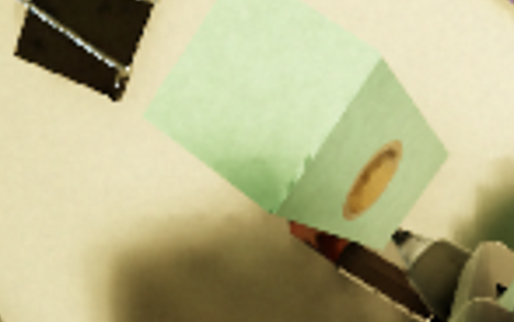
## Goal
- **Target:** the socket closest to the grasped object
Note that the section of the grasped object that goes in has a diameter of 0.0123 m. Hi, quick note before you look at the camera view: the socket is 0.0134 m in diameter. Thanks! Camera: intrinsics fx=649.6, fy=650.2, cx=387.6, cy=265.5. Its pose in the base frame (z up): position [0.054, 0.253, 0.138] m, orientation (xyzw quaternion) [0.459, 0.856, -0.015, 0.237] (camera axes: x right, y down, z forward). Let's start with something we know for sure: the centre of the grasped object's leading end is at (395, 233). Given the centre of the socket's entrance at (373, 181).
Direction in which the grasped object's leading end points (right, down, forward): [-0.68, -0.61, 0.40]
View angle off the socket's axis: 71°
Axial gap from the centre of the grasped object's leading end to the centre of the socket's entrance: 7.6 mm
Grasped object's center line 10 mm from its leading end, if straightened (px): (440, 265)
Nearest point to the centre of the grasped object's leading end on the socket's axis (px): (407, 205)
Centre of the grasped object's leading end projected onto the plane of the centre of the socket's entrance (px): (363, 209)

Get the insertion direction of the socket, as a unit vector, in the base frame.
[0.00, -1.00, 0.00]

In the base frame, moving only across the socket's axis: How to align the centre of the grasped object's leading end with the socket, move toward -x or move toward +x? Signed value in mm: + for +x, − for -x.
-6.3

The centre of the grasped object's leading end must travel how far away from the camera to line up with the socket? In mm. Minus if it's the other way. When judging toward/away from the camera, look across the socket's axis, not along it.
-4.3

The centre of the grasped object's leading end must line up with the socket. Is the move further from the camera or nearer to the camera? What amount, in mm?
Nearer, 4.3 mm

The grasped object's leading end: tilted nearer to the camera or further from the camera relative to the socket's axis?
Further

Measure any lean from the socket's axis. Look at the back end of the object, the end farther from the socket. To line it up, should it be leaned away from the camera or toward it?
Away

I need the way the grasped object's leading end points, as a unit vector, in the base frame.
[-0.01, -0.98, -0.19]

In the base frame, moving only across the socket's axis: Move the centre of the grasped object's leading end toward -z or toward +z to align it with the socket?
+z

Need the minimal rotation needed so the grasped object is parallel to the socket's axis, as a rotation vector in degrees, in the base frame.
[-11, 0, 1]
